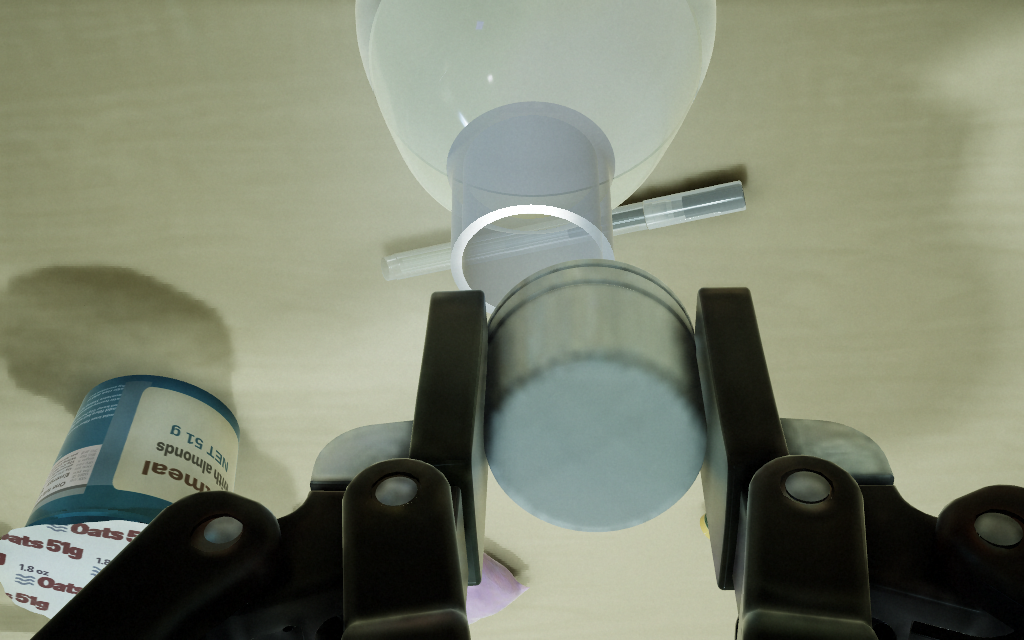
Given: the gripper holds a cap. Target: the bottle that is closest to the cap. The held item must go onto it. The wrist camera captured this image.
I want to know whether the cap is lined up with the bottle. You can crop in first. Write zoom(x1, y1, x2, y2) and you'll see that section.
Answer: zoom(280, 10, 830, 560)
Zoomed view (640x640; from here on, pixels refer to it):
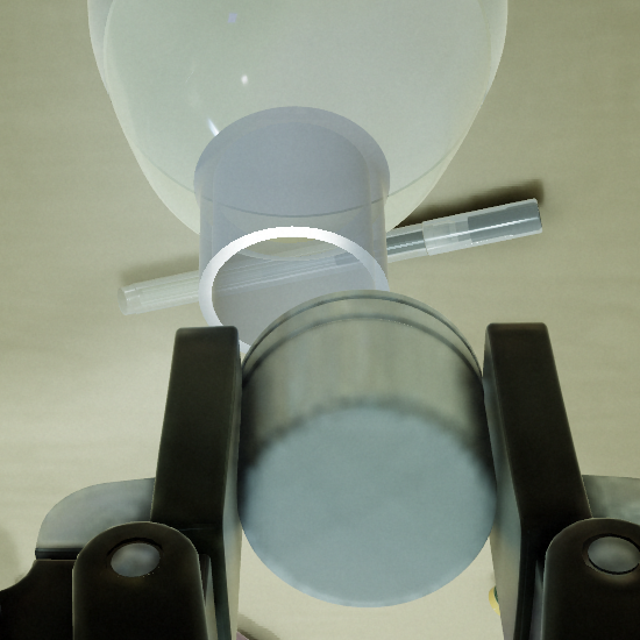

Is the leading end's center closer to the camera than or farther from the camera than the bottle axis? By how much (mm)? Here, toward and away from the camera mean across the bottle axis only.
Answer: farther, 6.3 mm

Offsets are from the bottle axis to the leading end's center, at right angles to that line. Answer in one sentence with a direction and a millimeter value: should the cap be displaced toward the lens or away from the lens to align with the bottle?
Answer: It should be displaced 6.3 mm toward the lens.

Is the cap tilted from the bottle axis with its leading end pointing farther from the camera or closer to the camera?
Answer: farther

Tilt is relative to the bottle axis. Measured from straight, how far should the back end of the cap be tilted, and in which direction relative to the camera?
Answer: 18°, away from the camera

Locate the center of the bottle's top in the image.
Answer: (294, 299)

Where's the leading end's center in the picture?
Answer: (358, 397)

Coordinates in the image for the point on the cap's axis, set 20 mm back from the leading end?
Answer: (361, 487)

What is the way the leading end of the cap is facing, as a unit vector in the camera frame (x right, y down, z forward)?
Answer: [0.04, -0.49, 0.87]

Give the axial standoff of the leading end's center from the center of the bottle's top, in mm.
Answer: 11.5 mm

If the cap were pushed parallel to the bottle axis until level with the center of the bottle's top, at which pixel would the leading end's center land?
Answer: (355, 332)

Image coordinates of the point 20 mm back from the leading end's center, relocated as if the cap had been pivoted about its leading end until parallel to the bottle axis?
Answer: (362, 525)

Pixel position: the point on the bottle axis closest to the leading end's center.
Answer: (294, 364)
